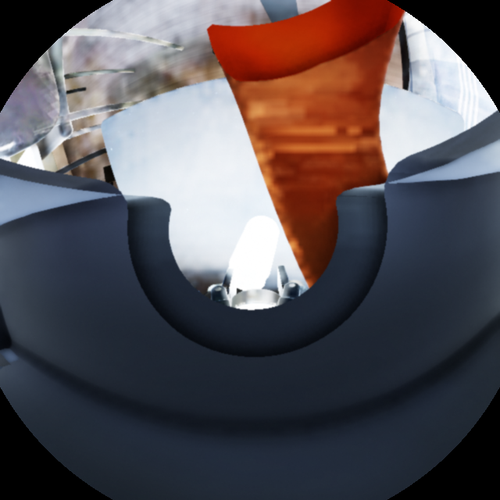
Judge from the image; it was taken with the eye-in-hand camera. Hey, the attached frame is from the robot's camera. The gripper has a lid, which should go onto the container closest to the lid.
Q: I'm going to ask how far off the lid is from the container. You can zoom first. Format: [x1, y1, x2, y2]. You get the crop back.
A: [190, 200, 330, 340]
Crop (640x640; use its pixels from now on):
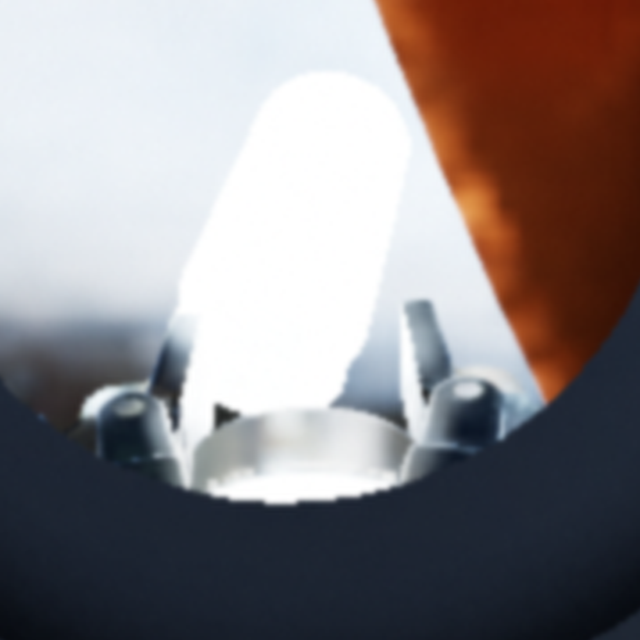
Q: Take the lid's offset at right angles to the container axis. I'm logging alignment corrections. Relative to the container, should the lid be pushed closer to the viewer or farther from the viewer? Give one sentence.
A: It should be pushed farther from the viewer.
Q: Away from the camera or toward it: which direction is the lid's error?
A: Toward the camera.
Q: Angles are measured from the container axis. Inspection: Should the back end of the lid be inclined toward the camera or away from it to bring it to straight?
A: The back end should be inclined 2.3° toward the camera.
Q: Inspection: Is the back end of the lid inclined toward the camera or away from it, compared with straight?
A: The back end is inclined 2.3° away from the camera.
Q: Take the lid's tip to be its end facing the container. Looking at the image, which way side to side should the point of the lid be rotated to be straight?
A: Right
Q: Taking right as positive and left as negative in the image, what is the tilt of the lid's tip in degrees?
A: -14.7°
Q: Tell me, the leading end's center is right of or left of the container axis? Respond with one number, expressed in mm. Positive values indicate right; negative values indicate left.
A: 16.4
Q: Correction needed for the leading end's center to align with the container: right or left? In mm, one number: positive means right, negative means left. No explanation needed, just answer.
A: -16.4
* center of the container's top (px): (254, 361)
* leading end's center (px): (306, 469)
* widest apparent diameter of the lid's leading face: 235 px
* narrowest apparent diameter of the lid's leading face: 115 px
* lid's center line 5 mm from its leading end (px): (306, 493)
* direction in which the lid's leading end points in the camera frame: [0.01, -0.71, 0.70]
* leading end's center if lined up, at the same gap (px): (219, 458)
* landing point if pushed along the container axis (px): (335, 369)
